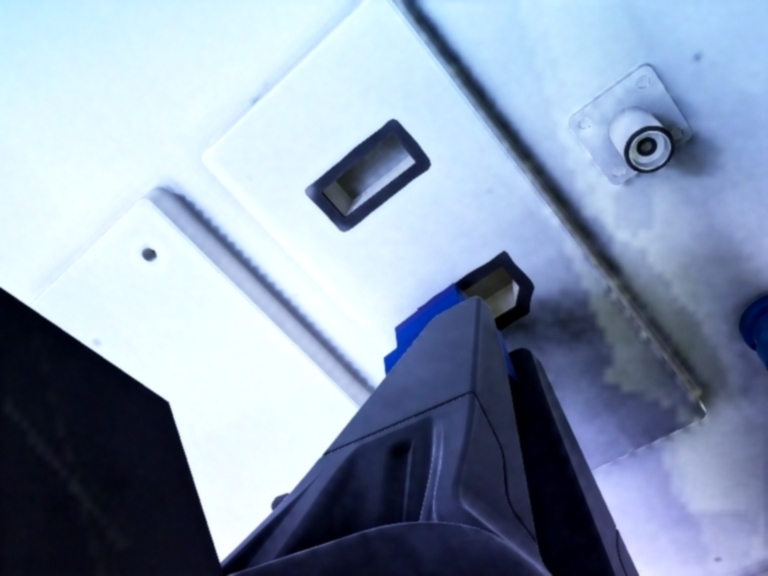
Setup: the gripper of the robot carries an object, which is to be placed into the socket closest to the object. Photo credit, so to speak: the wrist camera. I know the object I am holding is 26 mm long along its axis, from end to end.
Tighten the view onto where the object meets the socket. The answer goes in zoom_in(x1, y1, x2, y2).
zoom_in(300, 120, 560, 380)
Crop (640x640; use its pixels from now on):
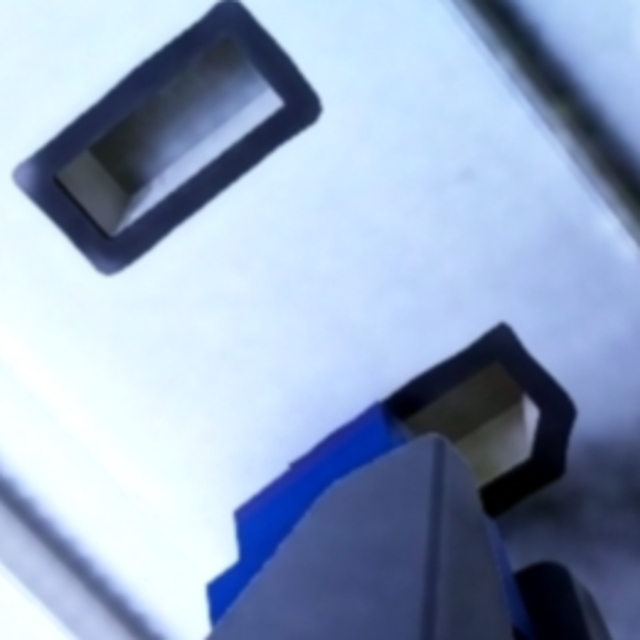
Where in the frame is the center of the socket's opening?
[444, 456]
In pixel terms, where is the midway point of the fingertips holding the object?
[436, 524]
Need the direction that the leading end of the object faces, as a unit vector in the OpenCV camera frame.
[-0.06, -0.54, 0.84]
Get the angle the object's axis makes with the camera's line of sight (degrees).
36°
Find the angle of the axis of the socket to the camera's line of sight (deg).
30°
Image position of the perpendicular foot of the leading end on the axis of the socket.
[444, 474]
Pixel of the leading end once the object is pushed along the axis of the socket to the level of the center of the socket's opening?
[335, 465]
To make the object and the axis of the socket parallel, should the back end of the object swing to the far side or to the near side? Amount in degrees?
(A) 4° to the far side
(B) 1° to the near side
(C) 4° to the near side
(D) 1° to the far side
C
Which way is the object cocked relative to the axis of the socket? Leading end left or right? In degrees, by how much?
left, 10°
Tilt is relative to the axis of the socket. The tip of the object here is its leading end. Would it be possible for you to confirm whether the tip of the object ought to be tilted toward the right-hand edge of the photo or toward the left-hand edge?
It ought to be tilted toward the right-hand edge.
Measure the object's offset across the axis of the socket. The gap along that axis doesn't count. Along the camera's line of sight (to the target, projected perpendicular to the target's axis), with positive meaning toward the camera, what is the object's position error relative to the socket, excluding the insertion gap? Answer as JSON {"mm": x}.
{"mm": -1.4}
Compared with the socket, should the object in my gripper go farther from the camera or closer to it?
It should go closer to the camera.
